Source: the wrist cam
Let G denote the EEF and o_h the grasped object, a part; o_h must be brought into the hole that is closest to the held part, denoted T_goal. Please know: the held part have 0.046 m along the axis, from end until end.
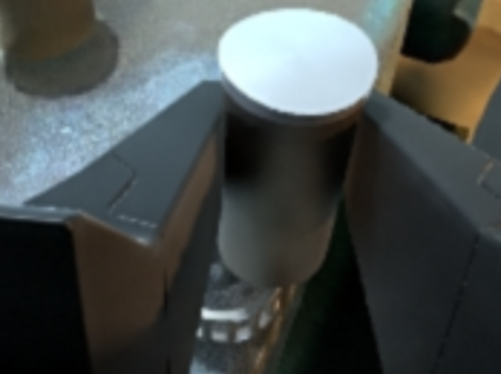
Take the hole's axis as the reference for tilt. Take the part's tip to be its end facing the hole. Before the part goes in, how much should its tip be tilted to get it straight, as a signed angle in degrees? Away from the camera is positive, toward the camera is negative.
+4°
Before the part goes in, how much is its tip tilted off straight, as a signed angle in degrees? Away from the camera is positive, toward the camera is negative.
-4°
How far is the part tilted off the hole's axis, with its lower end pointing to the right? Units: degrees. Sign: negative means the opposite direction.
-1
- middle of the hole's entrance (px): (222, 265)
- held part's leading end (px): (272, 243)
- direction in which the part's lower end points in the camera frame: [-0.03, 0.78, 0.63]
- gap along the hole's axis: 12.2 mm
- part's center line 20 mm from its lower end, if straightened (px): (279, 183)
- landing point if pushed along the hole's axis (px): (268, 272)
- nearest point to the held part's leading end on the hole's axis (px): (221, 235)
